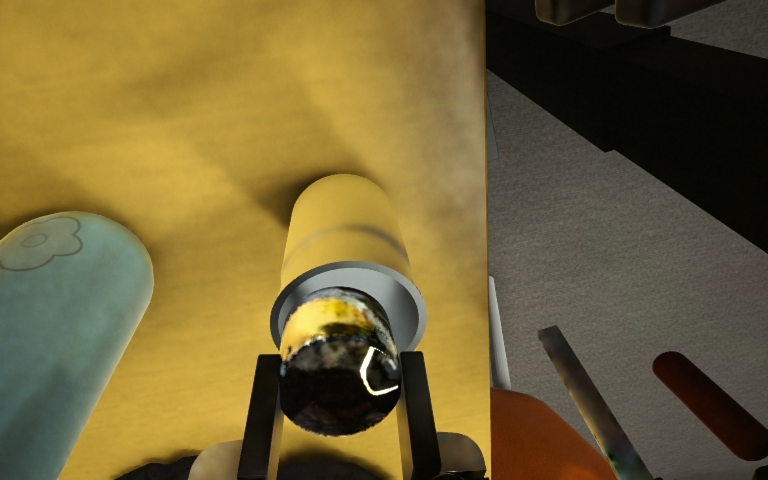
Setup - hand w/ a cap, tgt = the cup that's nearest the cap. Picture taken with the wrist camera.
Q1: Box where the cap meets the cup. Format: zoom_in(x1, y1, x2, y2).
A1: zoom_in(190, 170, 490, 470)
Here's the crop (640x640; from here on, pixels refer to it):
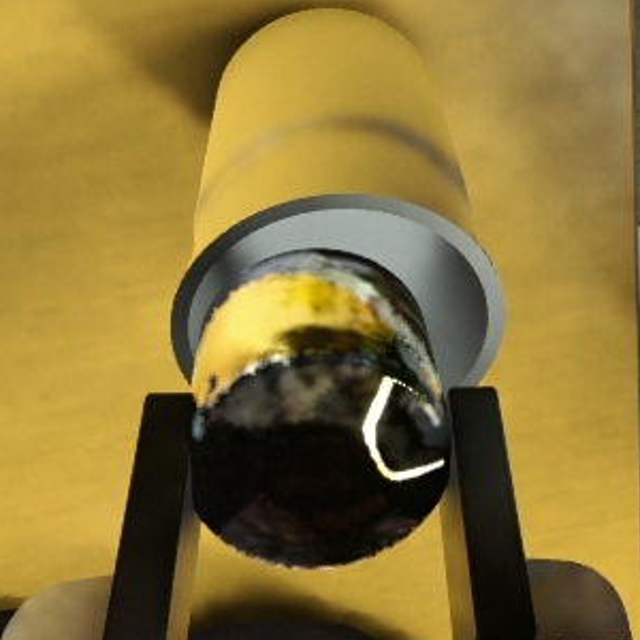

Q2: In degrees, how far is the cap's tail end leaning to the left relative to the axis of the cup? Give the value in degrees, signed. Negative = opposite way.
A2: -2

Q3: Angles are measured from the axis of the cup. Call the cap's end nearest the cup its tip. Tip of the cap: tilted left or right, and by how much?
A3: Left by 2°

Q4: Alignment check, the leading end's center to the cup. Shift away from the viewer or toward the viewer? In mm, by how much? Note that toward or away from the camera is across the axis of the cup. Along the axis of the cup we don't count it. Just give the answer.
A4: 3 mm away

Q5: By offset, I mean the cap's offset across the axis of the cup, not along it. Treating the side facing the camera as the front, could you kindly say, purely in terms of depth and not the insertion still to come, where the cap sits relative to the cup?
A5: In front of it

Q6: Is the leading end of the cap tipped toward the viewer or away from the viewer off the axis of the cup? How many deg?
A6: 9° away

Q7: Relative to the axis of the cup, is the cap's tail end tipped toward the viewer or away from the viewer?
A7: toward
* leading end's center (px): (314, 346)
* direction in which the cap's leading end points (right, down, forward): [-0.13, -0.39, 0.91]
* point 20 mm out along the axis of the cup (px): (345, 414)
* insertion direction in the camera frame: [-0.10, -0.52, 0.85]
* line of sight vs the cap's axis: 34°
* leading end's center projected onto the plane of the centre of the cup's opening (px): (313, 315)
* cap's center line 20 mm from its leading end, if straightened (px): (316, 440)
